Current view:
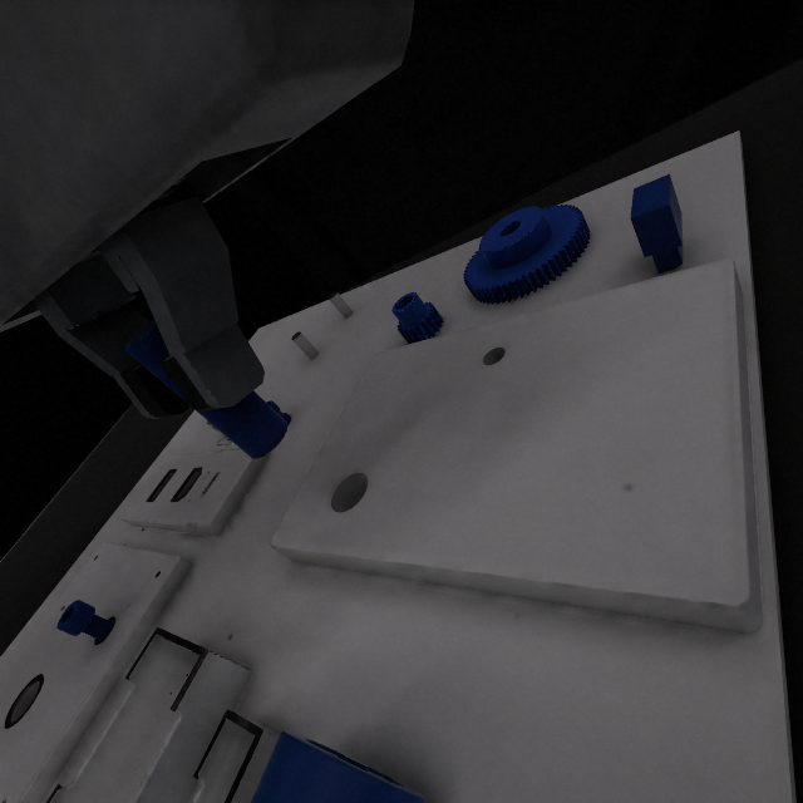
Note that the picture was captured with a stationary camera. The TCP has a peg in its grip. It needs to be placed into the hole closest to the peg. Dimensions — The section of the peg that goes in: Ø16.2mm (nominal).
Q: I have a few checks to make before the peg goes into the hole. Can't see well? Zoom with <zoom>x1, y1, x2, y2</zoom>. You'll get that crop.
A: <zoom>30, 250, 430, 650</zoom>
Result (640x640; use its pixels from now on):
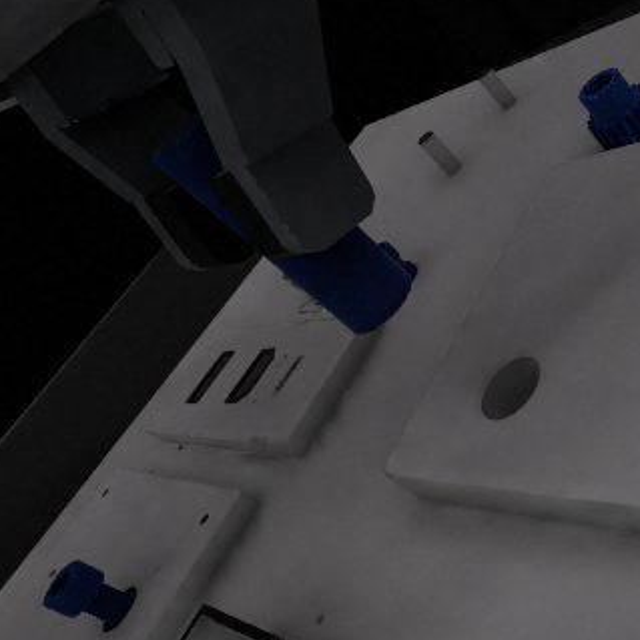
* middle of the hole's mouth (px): (510, 387)
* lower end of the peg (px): (382, 304)
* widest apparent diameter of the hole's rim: 75 px
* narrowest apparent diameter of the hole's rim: 41 px
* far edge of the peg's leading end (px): (371, 294)
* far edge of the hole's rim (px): (494, 374)
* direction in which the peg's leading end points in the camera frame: [0.54, 0.67, 0.51]
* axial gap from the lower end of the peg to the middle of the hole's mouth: 35 mm
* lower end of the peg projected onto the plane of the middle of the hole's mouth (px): (489, 396)
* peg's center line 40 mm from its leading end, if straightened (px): (226, 169)
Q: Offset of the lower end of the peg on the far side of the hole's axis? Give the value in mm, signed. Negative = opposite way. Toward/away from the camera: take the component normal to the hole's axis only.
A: 4
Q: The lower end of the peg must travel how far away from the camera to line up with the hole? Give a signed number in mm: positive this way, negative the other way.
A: -4
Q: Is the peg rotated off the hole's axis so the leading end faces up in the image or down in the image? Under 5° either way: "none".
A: none
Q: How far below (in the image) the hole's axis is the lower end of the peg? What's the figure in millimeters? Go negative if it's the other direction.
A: 5
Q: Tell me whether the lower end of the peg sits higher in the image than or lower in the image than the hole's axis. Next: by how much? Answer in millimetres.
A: lower, 5 mm
